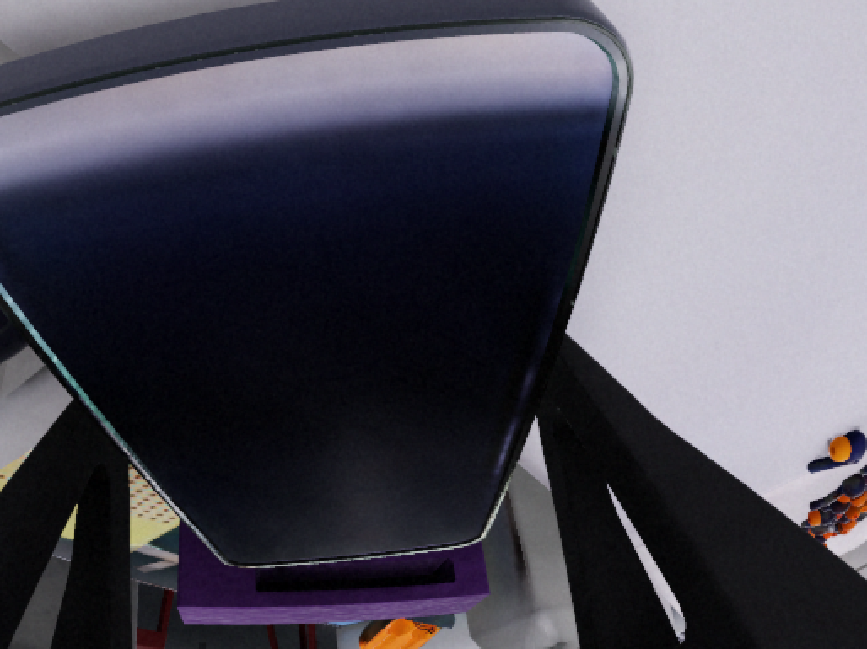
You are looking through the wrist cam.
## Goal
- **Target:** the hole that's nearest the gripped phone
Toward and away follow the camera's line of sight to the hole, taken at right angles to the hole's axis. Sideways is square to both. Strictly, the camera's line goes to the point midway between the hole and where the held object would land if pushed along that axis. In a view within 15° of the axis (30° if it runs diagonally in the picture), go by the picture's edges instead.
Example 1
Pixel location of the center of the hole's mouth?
[357, 575]
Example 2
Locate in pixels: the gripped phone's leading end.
[354, 546]
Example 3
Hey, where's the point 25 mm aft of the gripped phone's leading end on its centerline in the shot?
[348, 520]
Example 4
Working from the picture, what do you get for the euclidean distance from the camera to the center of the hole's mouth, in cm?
25.6 cm
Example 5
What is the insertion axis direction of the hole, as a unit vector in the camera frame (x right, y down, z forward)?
[-0.08, 0.61, 0.79]
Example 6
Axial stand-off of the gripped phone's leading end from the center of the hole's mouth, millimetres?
59 mm
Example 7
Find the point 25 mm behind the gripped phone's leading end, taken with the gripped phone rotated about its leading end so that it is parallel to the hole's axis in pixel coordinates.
[369, 516]
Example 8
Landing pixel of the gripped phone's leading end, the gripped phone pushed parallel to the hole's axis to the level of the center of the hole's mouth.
[330, 593]
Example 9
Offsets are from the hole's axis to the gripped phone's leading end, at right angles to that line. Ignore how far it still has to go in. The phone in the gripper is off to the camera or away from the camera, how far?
To the camera, 12 mm.
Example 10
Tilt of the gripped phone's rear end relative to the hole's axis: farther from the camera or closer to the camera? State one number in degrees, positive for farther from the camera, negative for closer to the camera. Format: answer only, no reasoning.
-8.4
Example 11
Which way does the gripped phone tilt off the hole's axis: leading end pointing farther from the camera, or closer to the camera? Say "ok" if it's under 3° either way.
farther
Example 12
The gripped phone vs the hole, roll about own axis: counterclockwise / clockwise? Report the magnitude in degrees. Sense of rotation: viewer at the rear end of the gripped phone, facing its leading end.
0.2° clockwise
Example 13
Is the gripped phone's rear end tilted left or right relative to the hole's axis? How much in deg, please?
9.8° left
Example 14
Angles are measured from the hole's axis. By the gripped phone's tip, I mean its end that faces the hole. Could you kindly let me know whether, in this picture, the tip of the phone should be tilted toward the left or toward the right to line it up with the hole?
The tip should be tilted toward the left.
